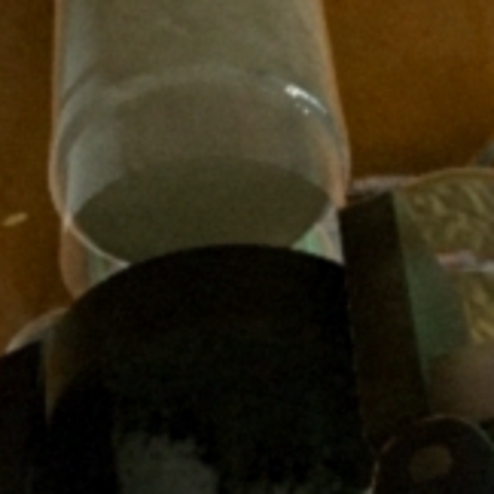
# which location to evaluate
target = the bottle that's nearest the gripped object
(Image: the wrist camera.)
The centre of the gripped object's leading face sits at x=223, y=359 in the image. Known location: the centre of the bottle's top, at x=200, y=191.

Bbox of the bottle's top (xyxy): [70, 94, 331, 275]
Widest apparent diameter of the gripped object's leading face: 356 px
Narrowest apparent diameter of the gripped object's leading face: 213 px
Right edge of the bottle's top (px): x=332, y=181
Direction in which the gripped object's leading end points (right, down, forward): [-0.01, -0.75, 0.66]
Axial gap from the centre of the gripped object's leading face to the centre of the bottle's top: 32.3 mm
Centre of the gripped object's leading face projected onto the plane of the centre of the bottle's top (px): x=209, y=177

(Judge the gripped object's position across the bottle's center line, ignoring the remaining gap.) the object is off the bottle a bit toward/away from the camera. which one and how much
toward, 2.8 mm

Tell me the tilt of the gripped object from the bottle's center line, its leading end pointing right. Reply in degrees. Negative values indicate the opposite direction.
-1
